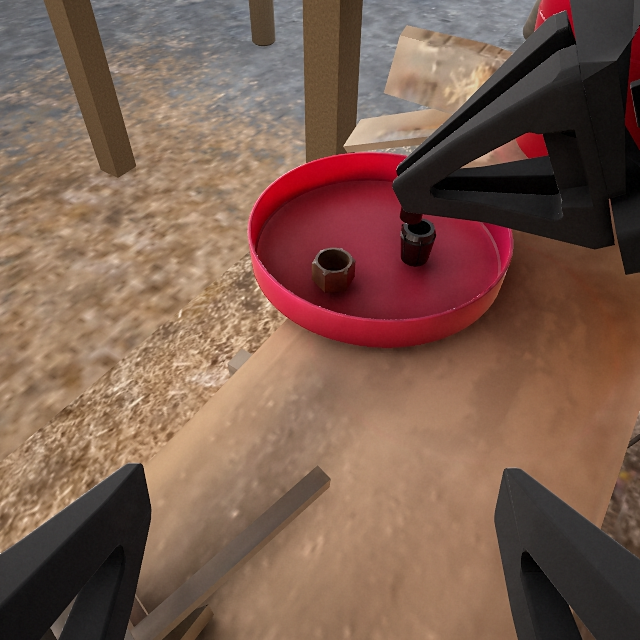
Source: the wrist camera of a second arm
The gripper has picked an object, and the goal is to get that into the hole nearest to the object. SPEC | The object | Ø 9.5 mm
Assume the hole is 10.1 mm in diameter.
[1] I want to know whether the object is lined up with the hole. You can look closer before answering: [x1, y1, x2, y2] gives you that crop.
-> [360, 200, 460, 300]
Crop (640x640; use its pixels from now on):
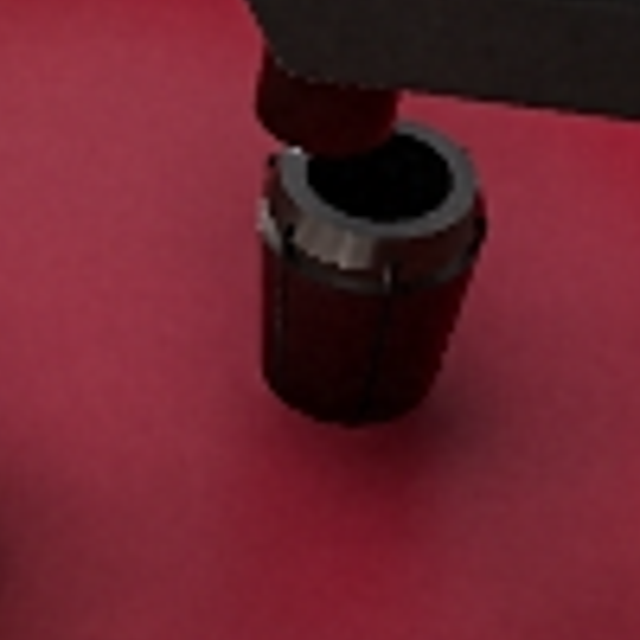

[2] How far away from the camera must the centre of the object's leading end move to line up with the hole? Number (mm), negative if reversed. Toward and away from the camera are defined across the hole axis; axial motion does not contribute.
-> 2.5

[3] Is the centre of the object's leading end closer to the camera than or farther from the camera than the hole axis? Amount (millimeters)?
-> Closer, 2.5 mm

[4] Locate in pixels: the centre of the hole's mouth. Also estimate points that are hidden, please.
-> (379, 175)

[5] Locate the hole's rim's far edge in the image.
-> (385, 129)

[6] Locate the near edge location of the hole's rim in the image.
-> (372, 222)

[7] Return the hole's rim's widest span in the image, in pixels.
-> 148 px

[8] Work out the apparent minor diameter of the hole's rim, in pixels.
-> 93 px

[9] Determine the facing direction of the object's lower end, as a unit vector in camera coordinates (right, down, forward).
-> [-0.06, 0.66, 0.75]

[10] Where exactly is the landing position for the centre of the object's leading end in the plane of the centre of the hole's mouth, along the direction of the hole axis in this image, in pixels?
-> (311, 189)
